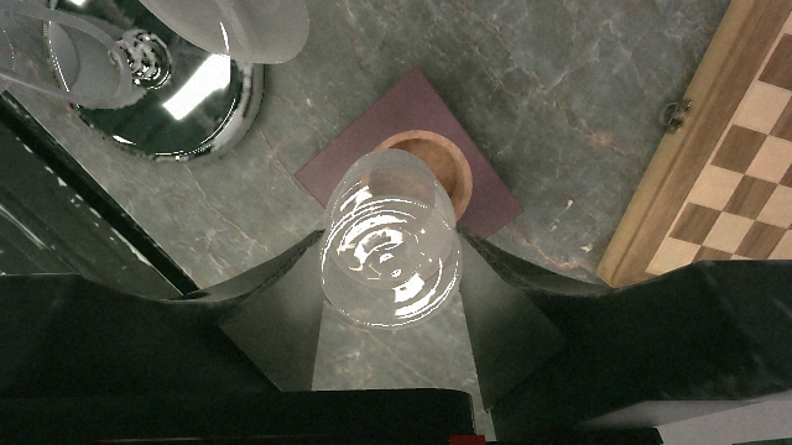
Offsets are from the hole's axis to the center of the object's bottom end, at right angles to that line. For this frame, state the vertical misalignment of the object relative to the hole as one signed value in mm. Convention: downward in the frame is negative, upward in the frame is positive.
-4.6 mm
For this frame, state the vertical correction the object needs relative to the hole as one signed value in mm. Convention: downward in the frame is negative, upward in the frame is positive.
+4.6 mm
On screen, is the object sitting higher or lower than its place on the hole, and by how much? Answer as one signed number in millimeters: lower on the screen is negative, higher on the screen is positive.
-4.6 mm
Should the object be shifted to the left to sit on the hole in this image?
No
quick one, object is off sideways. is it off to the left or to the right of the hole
to the left
